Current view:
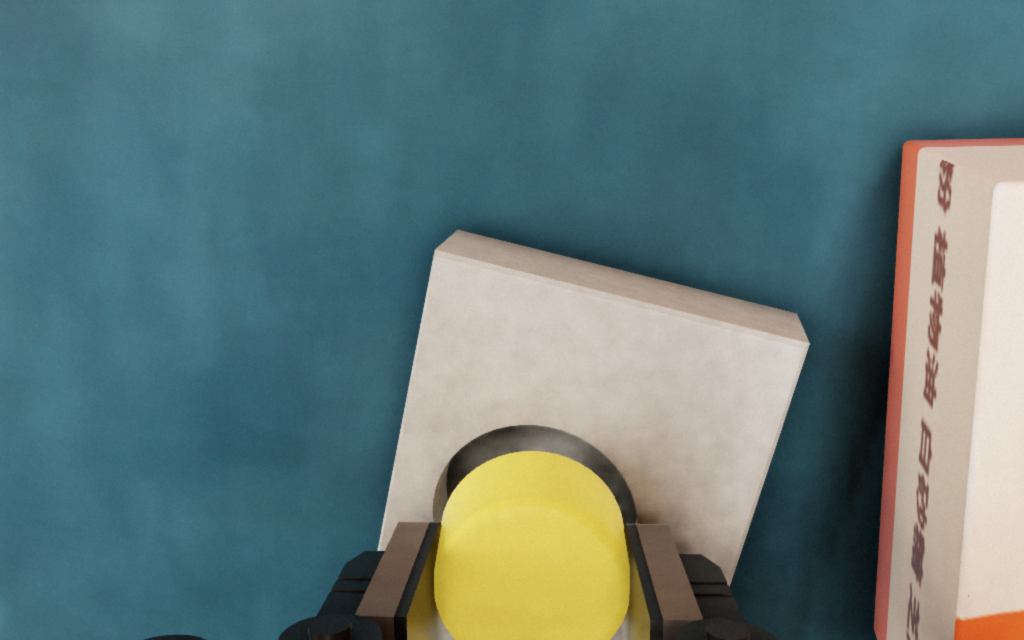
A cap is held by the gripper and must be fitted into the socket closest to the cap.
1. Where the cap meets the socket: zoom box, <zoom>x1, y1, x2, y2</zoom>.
<zoom>340, 210, 770, 640</zoom>
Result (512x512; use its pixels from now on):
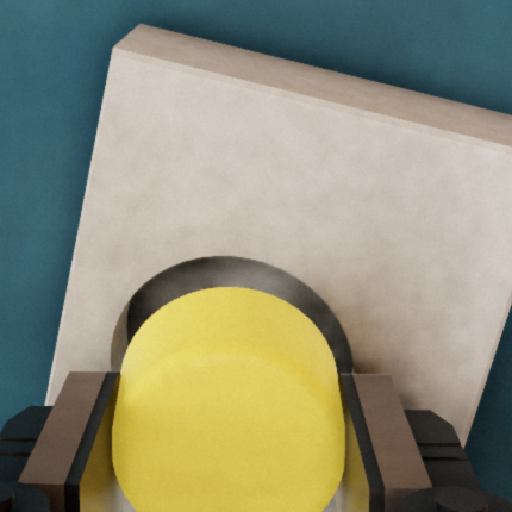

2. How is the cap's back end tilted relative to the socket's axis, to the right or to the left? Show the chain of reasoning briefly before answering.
Leading end at (228,386)
10 mm back along its center line: (228,423)
If it were straight, that would be at (218,423)
The difference has a component of 10.2 px to the right
At about 7.51 px/mm, that's 10.2 / 7.51 = 1.4 mm
Its back end leans asin(1.4 / 10) = 8° that way, so its leading end points to the left
Final answer: right

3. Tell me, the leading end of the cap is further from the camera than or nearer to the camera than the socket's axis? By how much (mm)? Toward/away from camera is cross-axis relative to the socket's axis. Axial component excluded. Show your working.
Leading end at (228,386), socket at (230,370)
Gap along the axis ≈ 3.4 mm
Pushed straight in, it lands at (232,374)
Its miss has a component of 3.4 px further from the camera
Scale that way ≈ 6.12 px/mm
Offset = 3.4 / 6.12 = 0.6 mm
Final answer: 0.6 mm further

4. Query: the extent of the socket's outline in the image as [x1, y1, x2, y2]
[111, 255, 353, 478]

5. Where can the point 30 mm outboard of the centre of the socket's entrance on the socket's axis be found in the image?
(194,490)

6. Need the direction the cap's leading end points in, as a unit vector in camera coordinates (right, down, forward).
[0.02, -0.29, 0.96]
